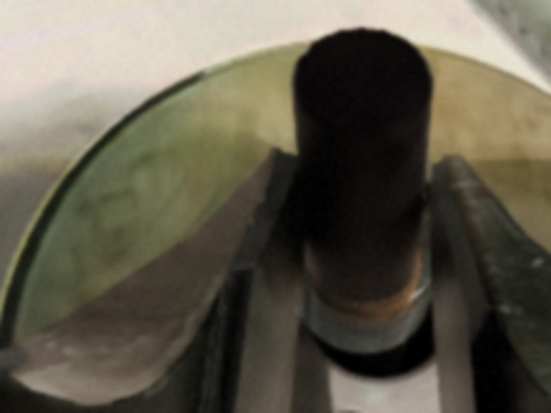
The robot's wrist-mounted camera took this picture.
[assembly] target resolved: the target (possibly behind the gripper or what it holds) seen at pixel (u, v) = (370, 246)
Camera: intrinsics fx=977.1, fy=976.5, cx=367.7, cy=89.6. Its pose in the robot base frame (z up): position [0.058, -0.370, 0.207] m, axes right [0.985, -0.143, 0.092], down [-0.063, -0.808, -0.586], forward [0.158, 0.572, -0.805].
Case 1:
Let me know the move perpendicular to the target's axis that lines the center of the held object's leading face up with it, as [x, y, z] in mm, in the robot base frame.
[2.5, 4.0, 0.0]

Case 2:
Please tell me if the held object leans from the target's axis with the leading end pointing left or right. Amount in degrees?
5° right

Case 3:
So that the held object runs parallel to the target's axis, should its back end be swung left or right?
right

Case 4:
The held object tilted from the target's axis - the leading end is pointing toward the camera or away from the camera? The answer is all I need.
toward

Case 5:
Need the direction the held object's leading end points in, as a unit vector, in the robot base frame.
[0.08, -0.06, -0.99]

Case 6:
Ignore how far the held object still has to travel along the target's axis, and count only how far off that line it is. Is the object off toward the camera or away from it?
toward

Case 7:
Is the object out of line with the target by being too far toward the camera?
Yes

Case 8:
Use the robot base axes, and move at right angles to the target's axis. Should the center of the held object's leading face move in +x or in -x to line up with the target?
+x
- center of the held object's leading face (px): (362, 254)
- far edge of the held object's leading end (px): (372, 207)
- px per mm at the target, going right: 6.0
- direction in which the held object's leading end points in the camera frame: [0.00, 0.63, 0.78]
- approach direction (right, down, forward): [-0.09, 0.59, 0.80]
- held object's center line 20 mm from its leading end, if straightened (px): (374, 192)
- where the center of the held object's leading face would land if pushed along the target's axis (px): (359, 269)
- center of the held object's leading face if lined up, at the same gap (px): (374, 231)
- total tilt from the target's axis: 6°
